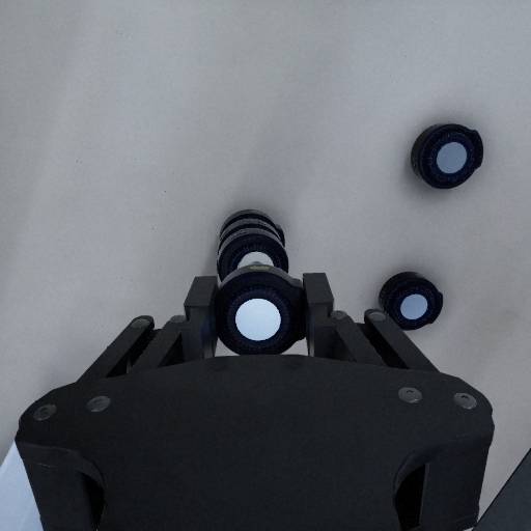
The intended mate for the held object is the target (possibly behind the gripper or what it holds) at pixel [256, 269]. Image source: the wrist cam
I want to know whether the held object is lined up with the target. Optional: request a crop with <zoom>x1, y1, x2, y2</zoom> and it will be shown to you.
<zoom>190, 230, 330, 370</zoom>
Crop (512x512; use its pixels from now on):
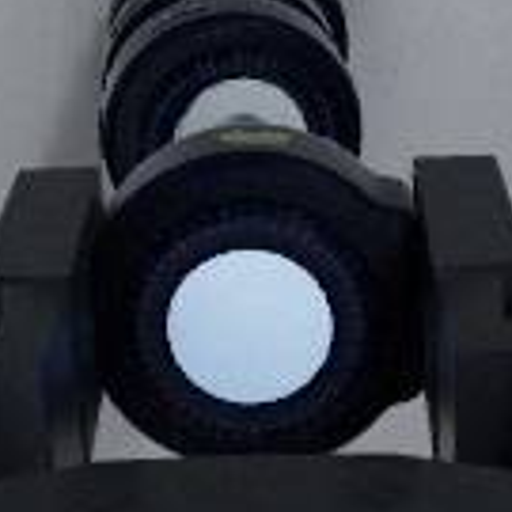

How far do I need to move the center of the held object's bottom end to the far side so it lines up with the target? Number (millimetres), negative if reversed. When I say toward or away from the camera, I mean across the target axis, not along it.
0

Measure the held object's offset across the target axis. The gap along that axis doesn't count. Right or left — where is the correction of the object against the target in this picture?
Right

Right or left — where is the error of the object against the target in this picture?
Left

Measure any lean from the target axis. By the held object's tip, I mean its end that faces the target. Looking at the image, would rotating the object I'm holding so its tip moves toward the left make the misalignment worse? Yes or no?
No

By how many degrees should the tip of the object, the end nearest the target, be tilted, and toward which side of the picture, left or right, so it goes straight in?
5° to the left
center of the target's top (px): (243, 143)
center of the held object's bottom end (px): (263, 275)
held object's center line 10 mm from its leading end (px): (261, 317)
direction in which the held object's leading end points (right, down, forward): [0.01, -0.27, 0.96]
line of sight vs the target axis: 21°
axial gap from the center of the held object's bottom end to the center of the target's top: 35 mm
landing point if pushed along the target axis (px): (236, 142)
